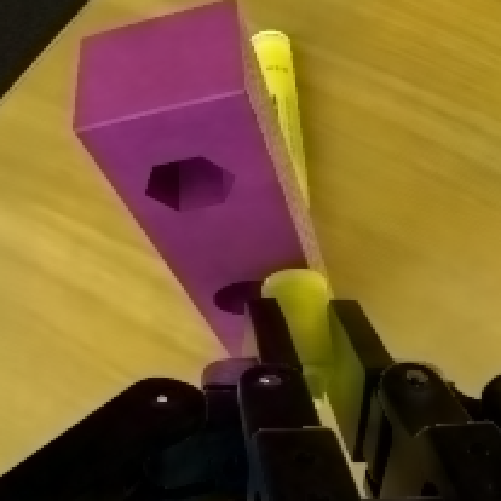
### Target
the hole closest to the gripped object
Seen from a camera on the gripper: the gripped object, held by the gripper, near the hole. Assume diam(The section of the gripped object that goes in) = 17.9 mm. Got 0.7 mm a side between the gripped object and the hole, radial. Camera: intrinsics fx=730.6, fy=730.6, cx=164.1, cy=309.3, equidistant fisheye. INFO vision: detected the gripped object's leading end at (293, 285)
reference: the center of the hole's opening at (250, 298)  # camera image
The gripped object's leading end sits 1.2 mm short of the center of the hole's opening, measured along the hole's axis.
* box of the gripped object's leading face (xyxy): [261, 268, 325, 301]
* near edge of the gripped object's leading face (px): (293, 268)
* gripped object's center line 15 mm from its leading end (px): (298, 339)
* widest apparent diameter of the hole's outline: 74 px
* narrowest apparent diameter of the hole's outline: 34 px
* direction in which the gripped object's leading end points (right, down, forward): [0.01, -0.87, 0.49]
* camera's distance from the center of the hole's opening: 18.9 cm
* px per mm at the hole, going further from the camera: 1.8
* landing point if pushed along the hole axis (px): (293, 281)
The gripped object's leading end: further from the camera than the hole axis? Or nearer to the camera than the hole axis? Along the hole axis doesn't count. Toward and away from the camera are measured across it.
nearer
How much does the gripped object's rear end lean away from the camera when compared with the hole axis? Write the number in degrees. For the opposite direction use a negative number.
-3
